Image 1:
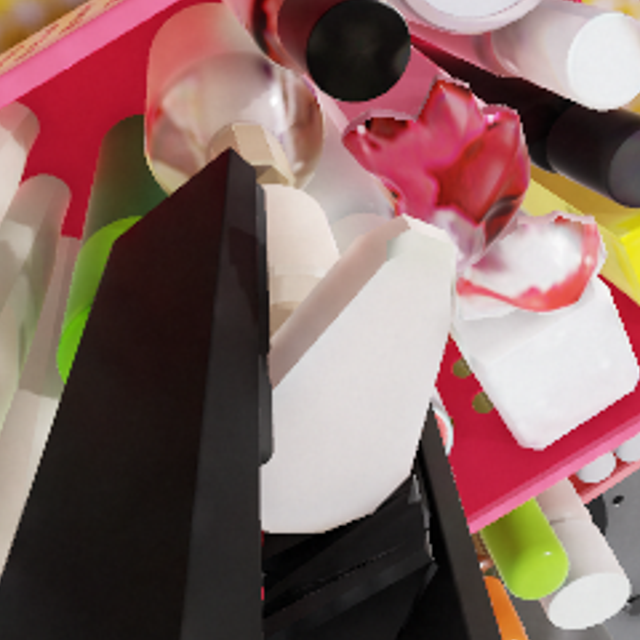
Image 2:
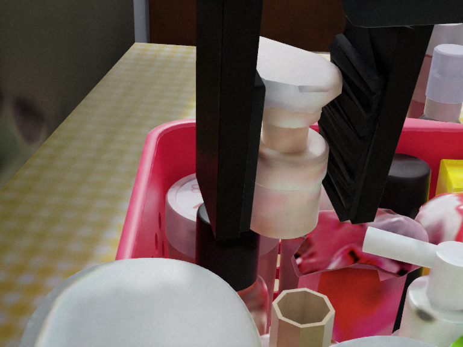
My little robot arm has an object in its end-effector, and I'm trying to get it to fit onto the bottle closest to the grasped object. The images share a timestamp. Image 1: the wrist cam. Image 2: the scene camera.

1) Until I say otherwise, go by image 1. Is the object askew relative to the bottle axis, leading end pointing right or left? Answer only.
right
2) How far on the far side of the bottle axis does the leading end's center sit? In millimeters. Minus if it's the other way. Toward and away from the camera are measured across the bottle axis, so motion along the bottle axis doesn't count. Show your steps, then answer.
Image 1: leading end at [267, 236], bottle at [257, 193]
Image 2: leading end at [278, 214], bottle at [303, 306]
Let g be the gap along the axis, d the offset away from image 1's camera, and s the offset to the right in image 1
s ≈ -0.5 mm
In image 1 it looks 8.4 mm out along the axis: 0.51 g + 0.86 d = 8.4
In image 2 it looks 26.1 mm out along the axis: 0.78 g - 0.07 d + 0.62 s = 26.1
Solving: g = 33.0 mm, d = -9.8 mm
So: -9.8
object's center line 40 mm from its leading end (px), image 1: [299, 427]
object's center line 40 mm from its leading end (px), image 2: [294, 93]
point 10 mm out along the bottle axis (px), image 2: [305, 281]
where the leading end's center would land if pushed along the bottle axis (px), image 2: [272, 301]
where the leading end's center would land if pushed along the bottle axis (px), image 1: [245, 159]
